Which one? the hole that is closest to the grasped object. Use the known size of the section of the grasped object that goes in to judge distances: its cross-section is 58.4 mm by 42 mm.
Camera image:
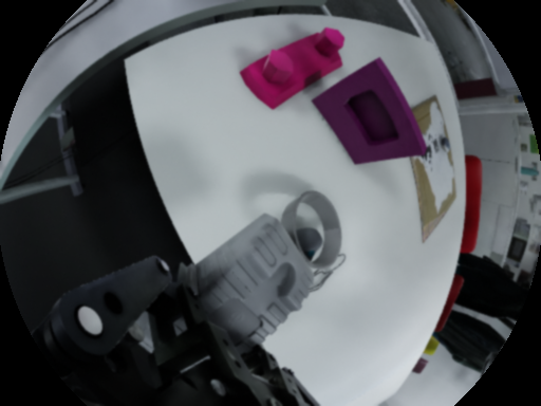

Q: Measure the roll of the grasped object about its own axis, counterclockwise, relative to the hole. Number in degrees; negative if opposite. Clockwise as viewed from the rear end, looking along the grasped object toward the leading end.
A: 1
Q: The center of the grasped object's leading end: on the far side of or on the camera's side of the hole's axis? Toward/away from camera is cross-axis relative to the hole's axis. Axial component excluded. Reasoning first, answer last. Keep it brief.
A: Leading end at [292, 244], hole at [371, 119]
Gap along the axis ≈ 156.0 mm
Pushed straight in, it lands at [380, 133]
Its miss has a component of 5.1 px away from the camera
Scale that way ≈ 0.68 px/mm
Offset = 5.1 / 0.68 = 7.5 mm
Answer: Far side
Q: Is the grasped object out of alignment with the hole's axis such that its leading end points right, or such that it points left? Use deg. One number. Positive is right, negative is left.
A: 8
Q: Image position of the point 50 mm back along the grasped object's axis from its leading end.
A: [238, 287]
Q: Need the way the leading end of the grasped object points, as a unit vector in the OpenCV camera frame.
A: [0.77, -0.58, 0.26]
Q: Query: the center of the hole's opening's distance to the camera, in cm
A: 22.2 cm
